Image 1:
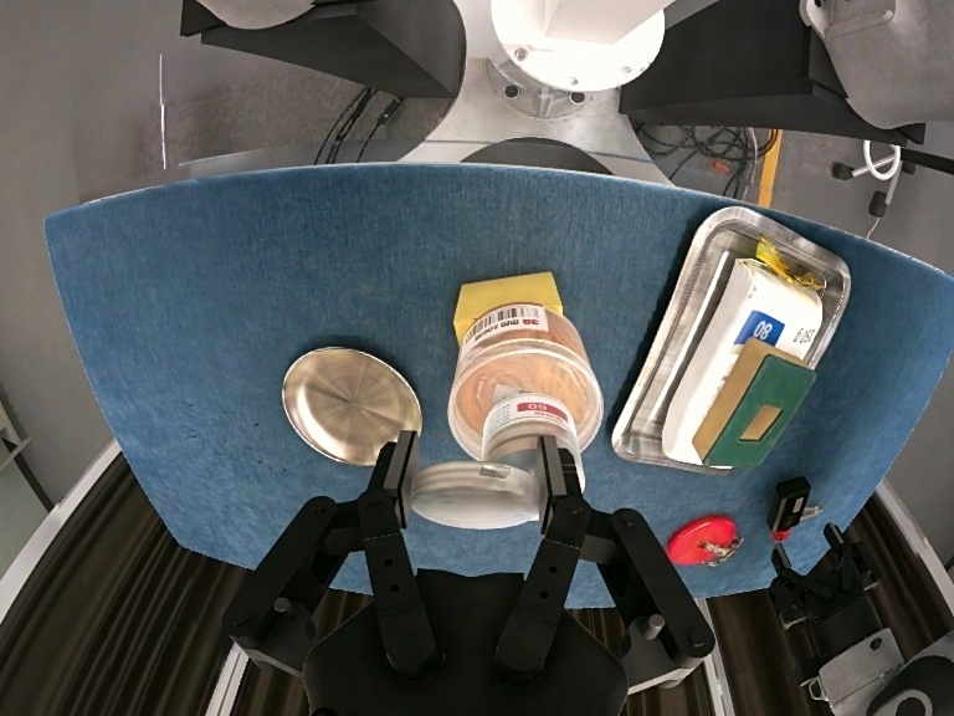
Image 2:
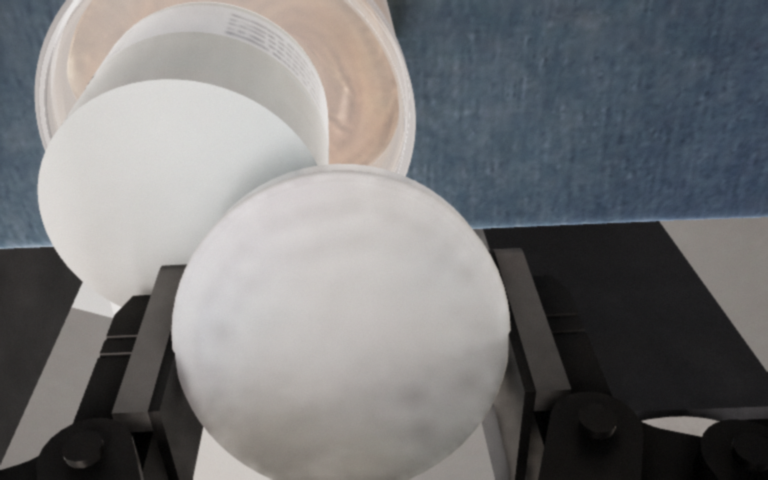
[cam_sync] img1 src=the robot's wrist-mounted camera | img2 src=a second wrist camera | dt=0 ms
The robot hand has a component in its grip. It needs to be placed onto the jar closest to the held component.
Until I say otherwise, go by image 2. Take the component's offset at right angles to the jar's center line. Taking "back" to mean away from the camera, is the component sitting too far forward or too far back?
too far back
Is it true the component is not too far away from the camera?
No
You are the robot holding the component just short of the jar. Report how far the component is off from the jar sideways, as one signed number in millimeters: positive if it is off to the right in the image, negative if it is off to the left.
+27.7 mm
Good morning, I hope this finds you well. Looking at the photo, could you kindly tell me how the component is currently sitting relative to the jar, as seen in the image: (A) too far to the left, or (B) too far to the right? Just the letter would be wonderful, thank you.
B
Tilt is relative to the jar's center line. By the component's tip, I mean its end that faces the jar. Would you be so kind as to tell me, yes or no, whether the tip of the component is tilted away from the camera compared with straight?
Yes
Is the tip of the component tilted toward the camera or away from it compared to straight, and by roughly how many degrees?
Away from the camera, 20.3°
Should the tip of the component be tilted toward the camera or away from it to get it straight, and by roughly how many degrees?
Toward the camera, 20.3°
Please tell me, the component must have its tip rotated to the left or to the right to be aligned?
To the left.
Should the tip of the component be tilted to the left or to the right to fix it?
The tip should be tilted to the left.
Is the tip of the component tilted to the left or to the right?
The tip is tilted to the right.
